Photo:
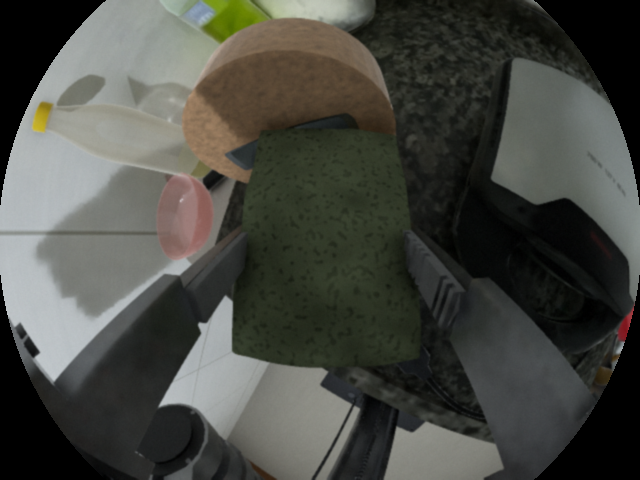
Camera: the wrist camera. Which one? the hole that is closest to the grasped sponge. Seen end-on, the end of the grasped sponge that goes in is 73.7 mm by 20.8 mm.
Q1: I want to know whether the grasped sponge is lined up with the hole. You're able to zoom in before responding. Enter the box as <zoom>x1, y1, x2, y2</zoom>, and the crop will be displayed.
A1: <zoom>170, 10, 530, 370</zoom>
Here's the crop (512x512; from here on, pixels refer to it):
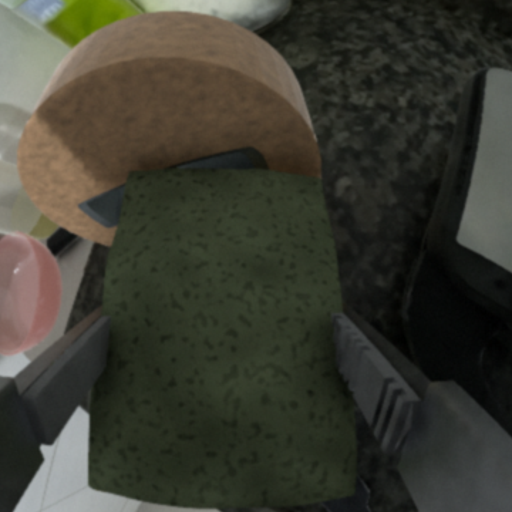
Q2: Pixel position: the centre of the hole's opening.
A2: (166, 191)
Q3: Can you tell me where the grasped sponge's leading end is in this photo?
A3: (224, 182)
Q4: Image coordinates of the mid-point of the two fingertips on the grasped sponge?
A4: (224, 320)
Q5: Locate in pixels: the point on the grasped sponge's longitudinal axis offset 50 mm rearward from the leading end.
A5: (222, 304)
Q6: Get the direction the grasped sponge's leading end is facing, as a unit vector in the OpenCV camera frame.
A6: [0.02, -0.96, 0.28]
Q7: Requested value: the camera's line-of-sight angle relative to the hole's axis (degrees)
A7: 53°
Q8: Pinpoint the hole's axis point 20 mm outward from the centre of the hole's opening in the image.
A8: (163, 231)
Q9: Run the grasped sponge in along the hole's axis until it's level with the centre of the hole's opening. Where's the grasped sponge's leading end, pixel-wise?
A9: (223, 175)
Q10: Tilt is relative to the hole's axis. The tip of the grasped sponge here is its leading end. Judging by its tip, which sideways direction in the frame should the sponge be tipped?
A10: Left
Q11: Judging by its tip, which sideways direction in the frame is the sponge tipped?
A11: Right
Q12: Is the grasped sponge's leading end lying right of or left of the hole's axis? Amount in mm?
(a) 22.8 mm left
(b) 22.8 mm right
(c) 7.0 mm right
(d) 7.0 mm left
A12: b
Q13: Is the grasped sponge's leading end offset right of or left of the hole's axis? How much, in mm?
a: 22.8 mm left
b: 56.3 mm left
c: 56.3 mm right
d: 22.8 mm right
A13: d
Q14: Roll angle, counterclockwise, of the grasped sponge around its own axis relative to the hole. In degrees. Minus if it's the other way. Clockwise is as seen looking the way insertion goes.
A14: -21
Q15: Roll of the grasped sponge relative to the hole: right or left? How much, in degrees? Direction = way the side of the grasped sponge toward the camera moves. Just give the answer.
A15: Right, 21°
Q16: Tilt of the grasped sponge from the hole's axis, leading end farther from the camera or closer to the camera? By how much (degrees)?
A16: Farther, 4°
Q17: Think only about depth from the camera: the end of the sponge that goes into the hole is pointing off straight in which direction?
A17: Away from the camera
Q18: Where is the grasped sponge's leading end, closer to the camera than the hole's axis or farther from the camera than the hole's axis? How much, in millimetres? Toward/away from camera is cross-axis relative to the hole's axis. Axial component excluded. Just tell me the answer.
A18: Closer, 11.5 mm
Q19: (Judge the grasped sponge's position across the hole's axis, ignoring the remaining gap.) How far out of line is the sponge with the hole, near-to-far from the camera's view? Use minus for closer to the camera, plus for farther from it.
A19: -11.5 mm
